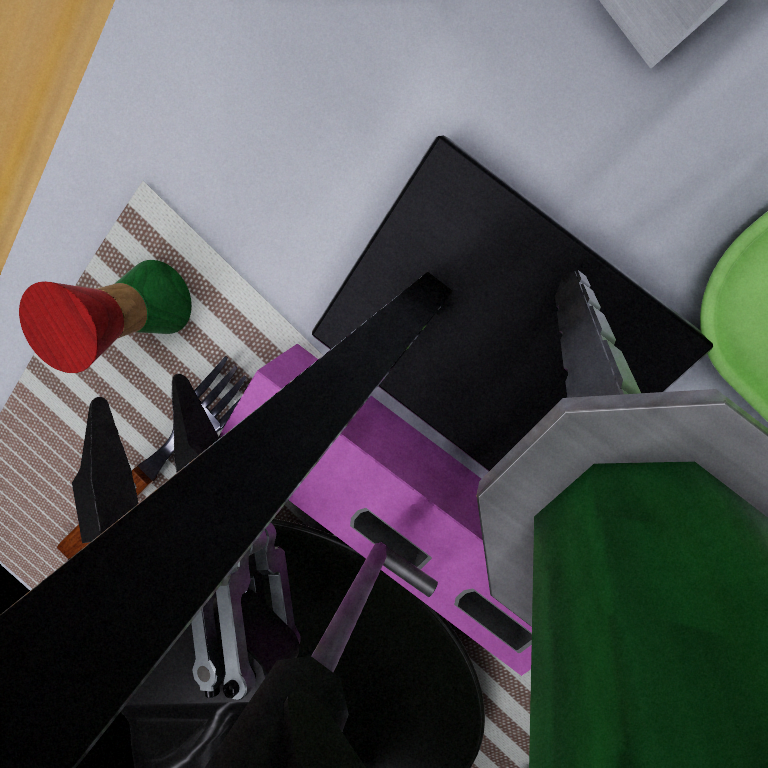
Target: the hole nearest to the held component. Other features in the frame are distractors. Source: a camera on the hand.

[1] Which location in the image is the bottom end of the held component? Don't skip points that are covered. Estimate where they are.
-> (404, 565)

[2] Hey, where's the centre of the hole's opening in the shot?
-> (388, 540)

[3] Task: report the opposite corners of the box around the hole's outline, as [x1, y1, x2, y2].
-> [353, 511, 427, 570]

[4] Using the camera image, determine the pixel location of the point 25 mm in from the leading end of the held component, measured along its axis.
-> (394, 593)

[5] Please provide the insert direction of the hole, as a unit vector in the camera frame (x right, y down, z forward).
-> [0.27, -0.35, 0.89]

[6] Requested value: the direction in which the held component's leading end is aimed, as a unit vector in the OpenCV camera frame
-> [0.17, -0.03, 0.99]

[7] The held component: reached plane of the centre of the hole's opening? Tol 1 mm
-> No

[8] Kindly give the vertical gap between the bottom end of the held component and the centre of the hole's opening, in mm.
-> 16.9 mm

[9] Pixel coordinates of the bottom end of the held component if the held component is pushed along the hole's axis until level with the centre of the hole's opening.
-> (414, 537)

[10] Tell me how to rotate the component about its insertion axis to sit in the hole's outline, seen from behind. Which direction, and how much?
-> Clockwise, 6 degrees

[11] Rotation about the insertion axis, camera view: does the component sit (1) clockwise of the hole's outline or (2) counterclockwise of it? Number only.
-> 2

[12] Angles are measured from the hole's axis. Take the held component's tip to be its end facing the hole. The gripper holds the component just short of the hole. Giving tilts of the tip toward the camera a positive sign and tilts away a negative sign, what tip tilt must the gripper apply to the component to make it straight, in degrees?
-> +20°

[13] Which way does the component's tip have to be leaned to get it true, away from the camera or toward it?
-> Toward

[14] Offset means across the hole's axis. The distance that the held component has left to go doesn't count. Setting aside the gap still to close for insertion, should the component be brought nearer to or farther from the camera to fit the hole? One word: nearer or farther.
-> farther

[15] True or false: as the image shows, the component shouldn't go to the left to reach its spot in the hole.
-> False

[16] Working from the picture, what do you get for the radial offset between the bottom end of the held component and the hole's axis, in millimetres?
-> 11.2 mm
